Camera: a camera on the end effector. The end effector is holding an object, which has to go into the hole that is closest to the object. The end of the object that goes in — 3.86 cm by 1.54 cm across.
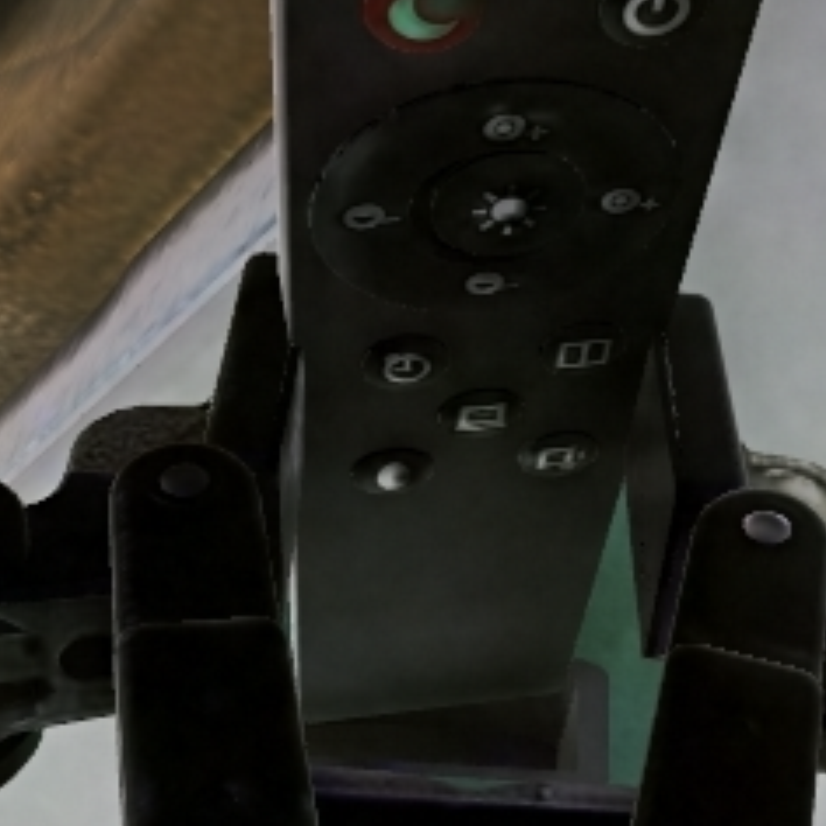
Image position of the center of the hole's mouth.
(439, 708)
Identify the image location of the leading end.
(427, 662)
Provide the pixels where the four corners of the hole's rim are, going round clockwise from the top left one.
(304, 645), (578, 664), (578, 772), (291, 755)
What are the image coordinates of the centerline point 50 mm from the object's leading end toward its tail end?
(449, 486)
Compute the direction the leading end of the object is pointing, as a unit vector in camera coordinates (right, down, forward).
[-0.13, 0.55, 0.83]
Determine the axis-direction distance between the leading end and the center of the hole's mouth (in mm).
1.0 mm
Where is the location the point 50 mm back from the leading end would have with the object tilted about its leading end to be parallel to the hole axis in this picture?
(453, 469)
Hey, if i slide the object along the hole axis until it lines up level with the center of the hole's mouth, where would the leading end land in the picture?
(426, 665)
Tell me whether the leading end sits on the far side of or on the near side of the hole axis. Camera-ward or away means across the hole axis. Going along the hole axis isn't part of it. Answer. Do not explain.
far side
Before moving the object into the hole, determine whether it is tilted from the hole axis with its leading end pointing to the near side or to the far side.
far side
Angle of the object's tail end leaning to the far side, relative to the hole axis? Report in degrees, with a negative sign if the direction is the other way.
-3
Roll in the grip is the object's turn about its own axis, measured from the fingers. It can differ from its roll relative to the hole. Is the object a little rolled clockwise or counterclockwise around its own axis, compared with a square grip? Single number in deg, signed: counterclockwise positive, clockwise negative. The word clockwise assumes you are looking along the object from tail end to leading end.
12
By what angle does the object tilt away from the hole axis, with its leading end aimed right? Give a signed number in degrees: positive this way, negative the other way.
0
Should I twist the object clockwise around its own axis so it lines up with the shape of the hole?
yes
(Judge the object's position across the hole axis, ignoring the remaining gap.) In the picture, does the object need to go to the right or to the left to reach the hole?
It needs to go to the right.
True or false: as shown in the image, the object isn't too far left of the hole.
False
